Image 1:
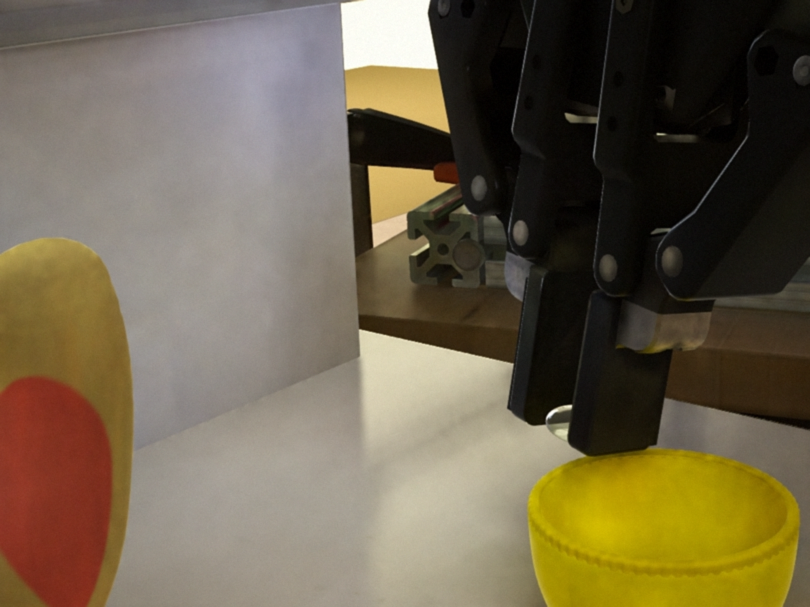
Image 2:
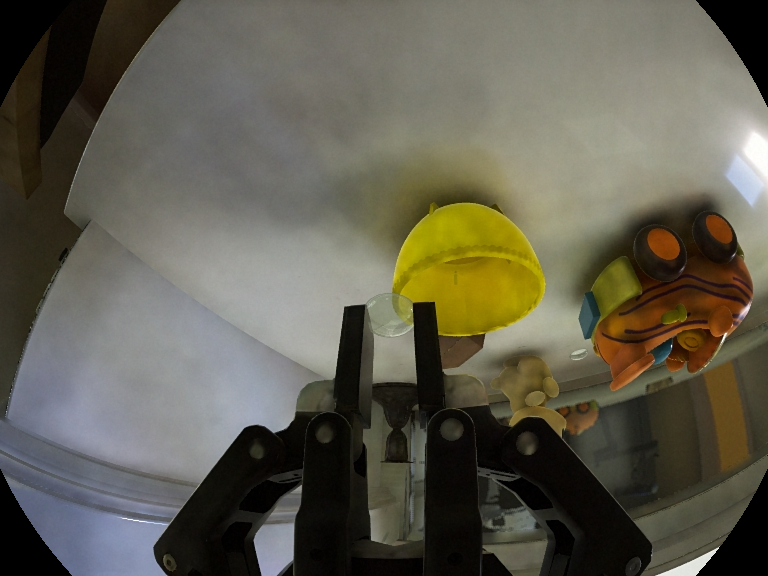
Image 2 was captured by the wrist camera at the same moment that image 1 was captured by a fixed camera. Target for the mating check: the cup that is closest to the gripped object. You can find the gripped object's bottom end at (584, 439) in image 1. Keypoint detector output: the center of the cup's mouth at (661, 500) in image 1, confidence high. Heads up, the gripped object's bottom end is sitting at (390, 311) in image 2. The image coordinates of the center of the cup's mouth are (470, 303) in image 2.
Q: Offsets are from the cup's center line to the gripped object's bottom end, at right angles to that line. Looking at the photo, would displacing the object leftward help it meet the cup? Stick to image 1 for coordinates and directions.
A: No
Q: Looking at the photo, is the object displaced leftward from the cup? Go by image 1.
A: Yes
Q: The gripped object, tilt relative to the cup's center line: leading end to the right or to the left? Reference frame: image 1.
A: Left
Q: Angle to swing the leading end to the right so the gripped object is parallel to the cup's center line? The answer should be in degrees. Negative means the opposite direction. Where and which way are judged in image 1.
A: 13.7
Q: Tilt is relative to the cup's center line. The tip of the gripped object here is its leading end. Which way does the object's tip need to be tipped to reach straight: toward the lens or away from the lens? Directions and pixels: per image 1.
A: Away from the lens, by 8.5°.
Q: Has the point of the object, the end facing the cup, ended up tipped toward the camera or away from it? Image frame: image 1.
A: Toward the camera
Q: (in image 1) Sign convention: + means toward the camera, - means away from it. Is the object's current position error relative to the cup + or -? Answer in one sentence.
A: The error is -.
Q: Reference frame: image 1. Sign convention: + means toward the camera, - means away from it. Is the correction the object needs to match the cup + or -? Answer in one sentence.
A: The correction is +.
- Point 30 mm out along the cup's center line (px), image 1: (663, 371)
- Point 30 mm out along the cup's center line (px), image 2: (478, 383)
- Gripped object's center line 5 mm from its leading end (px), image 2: (389, 321)
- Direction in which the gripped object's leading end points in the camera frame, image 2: [0.03, -0.64, 0.77]
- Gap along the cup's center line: 3.7 mm
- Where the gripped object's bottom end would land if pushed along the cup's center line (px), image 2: (390, 302)
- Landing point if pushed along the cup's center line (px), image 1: (584, 453)
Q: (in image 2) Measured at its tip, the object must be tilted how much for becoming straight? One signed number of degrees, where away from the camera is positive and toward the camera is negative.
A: -15.7°
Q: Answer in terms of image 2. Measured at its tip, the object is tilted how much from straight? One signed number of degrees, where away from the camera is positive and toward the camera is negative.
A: +15.7°
